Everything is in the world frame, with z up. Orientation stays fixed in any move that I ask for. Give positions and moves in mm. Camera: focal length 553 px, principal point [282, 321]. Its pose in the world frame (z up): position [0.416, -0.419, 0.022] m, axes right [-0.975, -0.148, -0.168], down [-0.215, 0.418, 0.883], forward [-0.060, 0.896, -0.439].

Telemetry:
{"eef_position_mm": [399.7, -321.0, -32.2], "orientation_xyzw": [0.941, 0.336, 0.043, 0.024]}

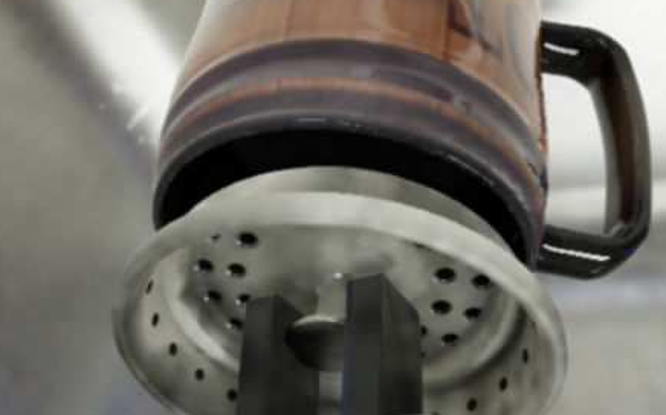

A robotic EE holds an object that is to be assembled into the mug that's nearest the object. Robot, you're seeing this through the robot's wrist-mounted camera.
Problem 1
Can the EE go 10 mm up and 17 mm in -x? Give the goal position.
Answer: [382.7, -321.0, -22.2]
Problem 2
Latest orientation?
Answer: [0.941, 0.336, 0.043, 0.024]
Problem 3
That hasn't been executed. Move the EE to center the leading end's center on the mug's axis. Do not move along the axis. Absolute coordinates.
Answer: [400.1, -314.7, -32.2]
